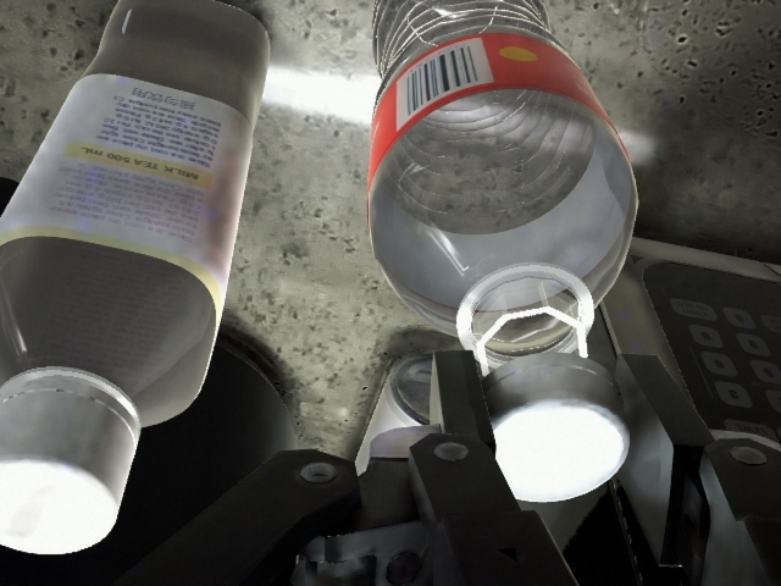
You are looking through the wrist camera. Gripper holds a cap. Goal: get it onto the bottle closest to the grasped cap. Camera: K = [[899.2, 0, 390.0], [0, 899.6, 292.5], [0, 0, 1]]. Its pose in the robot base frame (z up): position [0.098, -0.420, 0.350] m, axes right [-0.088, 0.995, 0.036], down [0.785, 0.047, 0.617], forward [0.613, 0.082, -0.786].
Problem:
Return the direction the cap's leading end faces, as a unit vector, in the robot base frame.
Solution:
[0.00, 0.03, -1.00]
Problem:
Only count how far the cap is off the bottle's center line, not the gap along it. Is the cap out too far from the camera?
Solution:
No
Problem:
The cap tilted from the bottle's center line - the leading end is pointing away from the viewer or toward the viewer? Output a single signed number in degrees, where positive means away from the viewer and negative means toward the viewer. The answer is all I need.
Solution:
+0.6
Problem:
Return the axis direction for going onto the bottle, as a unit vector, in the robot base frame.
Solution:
[0.00, 0.00, -1.00]
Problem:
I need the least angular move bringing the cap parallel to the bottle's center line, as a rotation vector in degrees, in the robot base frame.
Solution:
[-1, 0, 0]
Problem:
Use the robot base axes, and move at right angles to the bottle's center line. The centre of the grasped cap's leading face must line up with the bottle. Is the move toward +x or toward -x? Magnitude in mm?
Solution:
+x, 1.8 mm
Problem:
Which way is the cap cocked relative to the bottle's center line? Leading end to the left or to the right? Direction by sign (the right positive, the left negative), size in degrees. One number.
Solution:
+1.3
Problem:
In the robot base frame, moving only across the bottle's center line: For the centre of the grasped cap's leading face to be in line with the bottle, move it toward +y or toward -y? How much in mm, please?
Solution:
+y, 1.3 mm
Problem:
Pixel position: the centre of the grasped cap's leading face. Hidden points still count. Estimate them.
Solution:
(543, 407)
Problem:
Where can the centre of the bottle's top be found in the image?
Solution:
(532, 351)
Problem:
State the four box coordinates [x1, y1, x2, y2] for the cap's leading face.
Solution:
[467, 350, 620, 459]
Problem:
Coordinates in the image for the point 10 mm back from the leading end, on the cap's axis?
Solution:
(551, 448)
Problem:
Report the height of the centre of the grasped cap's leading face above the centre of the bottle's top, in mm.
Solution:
17.8 mm
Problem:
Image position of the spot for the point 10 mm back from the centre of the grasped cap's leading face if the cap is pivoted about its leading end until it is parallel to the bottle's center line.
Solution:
(552, 448)
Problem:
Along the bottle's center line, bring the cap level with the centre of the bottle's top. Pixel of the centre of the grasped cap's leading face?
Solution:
(528, 343)
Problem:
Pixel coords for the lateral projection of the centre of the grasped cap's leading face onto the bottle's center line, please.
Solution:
(548, 415)
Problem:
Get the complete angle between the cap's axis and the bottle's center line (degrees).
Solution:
1.4°
